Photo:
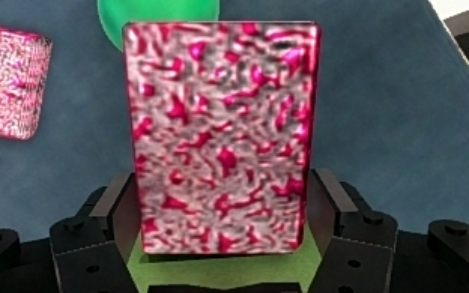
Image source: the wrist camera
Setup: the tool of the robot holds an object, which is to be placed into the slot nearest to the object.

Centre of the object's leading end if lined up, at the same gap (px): (219, 247)
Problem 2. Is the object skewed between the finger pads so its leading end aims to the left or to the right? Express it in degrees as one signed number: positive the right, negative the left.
-1
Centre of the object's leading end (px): (223, 251)
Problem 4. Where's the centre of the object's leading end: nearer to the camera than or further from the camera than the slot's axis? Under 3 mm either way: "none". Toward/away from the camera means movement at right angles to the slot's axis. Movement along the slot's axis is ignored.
none
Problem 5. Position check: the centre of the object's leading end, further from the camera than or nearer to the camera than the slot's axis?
Nearer
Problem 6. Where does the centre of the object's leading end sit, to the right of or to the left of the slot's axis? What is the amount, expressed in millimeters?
1.8 mm right
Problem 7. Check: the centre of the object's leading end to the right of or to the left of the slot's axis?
Right
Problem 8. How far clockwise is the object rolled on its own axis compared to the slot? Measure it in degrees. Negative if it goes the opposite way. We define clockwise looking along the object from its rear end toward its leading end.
3
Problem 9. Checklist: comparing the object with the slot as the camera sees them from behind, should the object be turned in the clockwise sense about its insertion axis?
No
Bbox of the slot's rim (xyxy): [138, 241, 296, 263]
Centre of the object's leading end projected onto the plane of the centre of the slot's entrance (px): (224, 256)
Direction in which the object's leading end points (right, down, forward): [0.00, 0.91, 0.42]
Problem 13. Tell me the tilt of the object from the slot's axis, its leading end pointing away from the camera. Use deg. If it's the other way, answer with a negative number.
-4
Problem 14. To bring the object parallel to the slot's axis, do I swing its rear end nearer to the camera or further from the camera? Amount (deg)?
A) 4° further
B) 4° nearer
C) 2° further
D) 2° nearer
B
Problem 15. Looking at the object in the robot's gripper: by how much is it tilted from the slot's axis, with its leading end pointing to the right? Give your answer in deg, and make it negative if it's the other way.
-1
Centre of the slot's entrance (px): (219, 252)
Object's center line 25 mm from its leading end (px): (223, 198)
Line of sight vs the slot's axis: 44°
